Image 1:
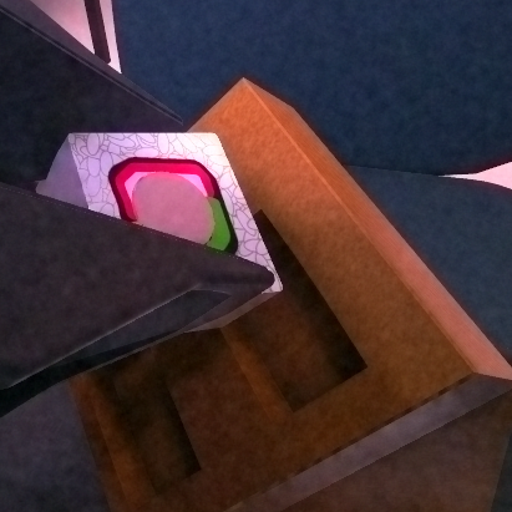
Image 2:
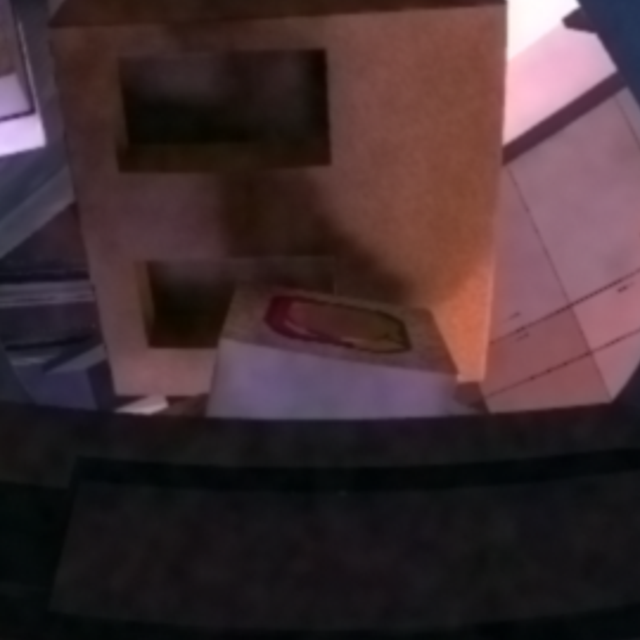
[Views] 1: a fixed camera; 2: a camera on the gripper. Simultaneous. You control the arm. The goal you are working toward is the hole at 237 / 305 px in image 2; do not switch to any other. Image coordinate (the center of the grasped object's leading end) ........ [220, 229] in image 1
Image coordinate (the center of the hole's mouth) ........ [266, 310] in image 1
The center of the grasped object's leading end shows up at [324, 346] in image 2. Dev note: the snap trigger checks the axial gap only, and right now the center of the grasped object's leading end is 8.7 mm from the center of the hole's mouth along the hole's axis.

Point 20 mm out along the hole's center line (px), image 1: [210, 297]
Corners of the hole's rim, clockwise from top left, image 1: [188, 268], [262, 207], [370, 365], [271, 426]
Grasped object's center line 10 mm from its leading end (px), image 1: [182, 231]
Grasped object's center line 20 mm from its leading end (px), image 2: [326, 383]
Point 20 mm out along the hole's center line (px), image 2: [231, 373]
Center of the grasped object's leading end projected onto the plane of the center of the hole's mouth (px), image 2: [323, 318]
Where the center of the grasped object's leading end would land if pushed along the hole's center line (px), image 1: [243, 236]
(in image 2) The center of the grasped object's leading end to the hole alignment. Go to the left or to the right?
Left
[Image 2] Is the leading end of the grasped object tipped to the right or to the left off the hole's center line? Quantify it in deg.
2 degrees right
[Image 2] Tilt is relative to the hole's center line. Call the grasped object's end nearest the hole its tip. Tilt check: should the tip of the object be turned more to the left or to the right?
left
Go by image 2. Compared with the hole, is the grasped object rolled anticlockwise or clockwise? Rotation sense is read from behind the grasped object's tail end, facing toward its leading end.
Clockwise
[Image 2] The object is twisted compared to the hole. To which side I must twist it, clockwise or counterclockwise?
Counterclockwise
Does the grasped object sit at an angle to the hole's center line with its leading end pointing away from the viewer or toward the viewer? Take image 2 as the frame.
Away
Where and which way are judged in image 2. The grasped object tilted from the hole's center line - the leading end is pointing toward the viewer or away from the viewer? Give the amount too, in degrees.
23 degrees away
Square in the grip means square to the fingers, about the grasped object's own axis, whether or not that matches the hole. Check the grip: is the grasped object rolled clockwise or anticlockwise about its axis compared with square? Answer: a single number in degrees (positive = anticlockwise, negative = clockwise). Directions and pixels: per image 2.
-10
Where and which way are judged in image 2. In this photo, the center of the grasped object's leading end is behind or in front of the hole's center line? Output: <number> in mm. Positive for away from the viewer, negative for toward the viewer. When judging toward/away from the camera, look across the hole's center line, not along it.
3
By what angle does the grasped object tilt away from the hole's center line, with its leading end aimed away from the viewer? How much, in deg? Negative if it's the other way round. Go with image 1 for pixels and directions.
-15
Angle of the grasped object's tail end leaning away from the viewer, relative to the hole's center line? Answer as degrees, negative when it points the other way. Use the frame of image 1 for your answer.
15
